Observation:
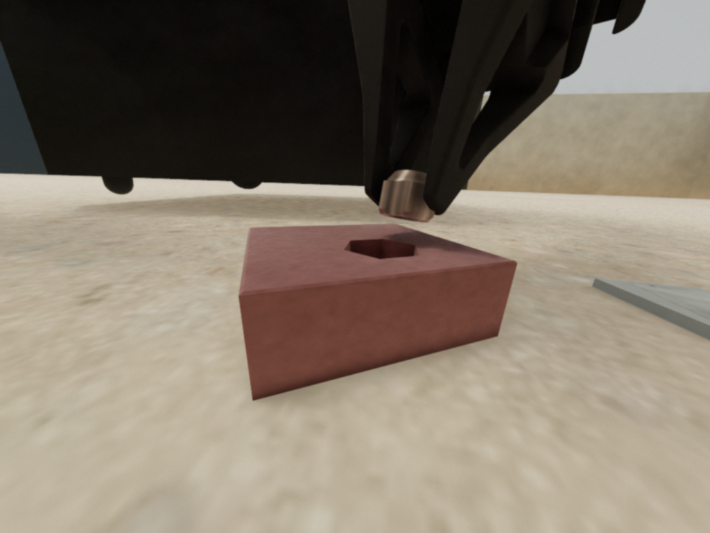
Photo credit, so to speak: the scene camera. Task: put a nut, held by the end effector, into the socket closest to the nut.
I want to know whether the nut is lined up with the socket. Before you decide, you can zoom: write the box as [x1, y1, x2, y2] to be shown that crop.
[320, 120, 490, 290]
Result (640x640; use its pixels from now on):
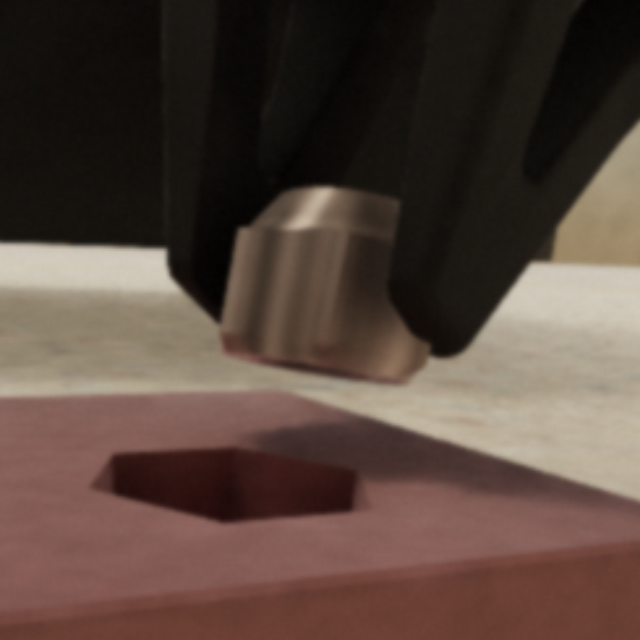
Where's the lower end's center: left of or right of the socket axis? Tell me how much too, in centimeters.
0.68 cm right
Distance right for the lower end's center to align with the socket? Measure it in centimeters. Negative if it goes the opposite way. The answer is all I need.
-0.68
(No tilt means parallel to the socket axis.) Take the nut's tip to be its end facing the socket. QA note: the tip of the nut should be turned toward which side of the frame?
Right
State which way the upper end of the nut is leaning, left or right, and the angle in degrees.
Right, 6 degrees
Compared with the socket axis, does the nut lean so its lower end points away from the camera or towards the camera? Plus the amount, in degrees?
10 degrees towards
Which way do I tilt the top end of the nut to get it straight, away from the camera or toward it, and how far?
Toward the camera, 10 degrees
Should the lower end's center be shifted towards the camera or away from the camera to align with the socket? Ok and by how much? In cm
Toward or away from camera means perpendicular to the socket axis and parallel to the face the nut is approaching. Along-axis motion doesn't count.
1.32 cm towards
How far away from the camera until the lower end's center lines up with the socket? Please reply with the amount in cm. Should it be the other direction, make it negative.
-1.32
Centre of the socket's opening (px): [230, 479]
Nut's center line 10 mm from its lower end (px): [335, 265]
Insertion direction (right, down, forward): [-0.03, 0.95, 0.32]
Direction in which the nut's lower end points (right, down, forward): [-0.17, 0.97, 0.17]
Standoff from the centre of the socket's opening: 0.84 cm
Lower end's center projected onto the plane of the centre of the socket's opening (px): [305, 452]
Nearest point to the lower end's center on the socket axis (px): [237, 384]
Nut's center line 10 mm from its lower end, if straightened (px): [324, 263]
